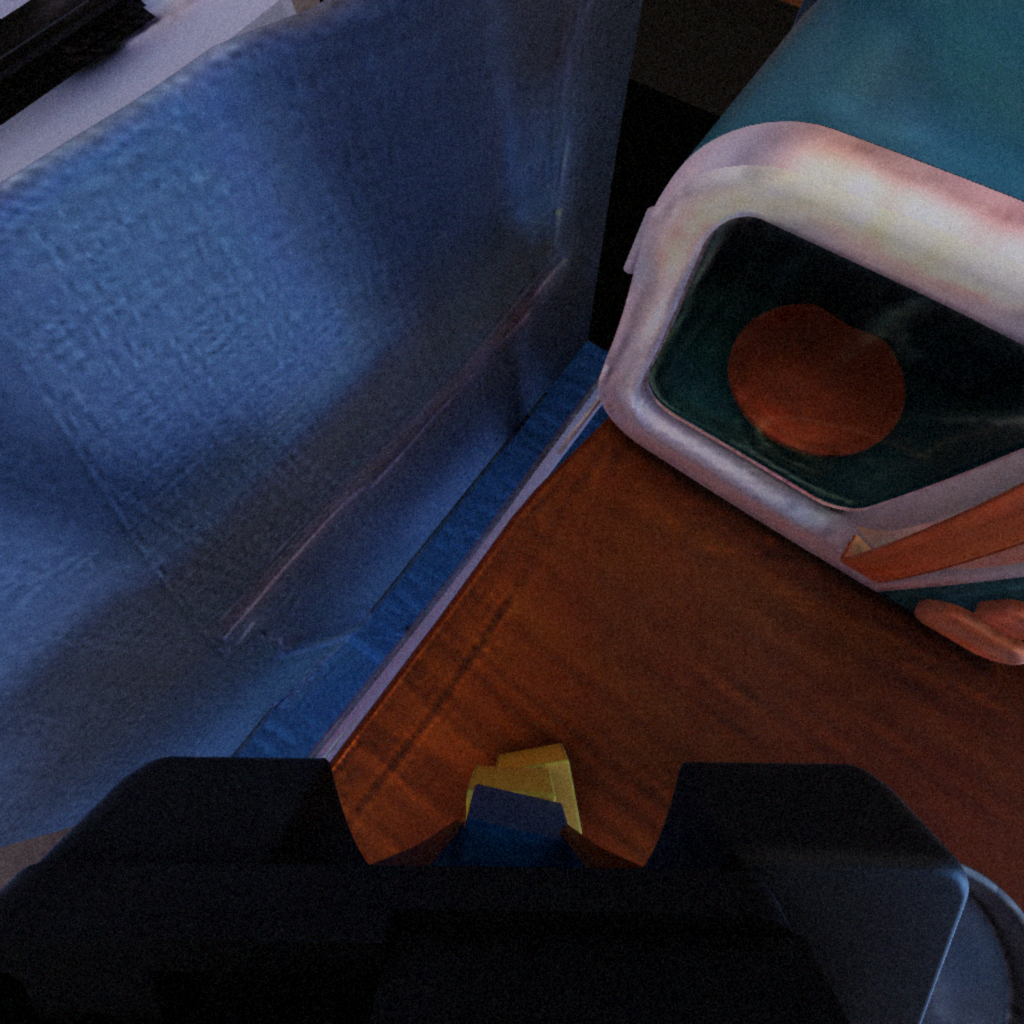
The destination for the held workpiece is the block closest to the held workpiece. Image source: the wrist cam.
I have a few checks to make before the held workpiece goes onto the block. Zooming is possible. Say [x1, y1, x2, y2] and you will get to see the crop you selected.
[350, 720, 590, 960]
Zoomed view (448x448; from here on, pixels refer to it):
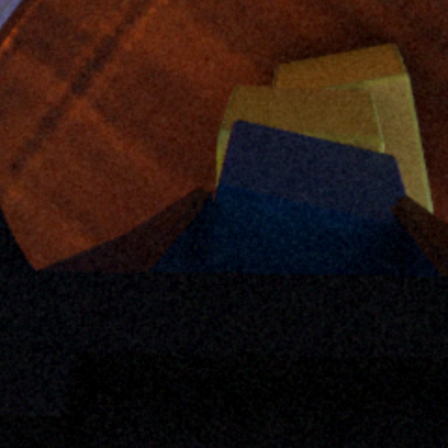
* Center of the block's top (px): [299, 235]
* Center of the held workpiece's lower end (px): [297, 232]
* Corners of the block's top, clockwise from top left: [216, 131], [384, 132], [388, 347], [210, 344]
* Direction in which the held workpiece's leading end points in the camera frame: [0.00, 0.25, 0.97]
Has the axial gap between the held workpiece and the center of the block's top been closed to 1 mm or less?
Yes
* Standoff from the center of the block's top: 0.6 mm
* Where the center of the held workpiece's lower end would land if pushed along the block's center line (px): [297, 231]
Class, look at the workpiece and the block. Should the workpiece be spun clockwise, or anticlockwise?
anticlockwise
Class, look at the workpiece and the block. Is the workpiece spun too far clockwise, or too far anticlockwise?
clockwise
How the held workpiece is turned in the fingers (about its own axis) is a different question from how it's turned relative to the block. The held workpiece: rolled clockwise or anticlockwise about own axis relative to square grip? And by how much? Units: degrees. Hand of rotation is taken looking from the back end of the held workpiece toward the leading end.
Clockwise, 11.1 degrees
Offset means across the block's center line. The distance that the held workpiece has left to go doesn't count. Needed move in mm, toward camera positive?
-0.6 mm
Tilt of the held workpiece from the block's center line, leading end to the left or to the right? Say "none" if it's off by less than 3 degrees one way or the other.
none
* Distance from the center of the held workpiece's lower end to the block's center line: 0.7 mm
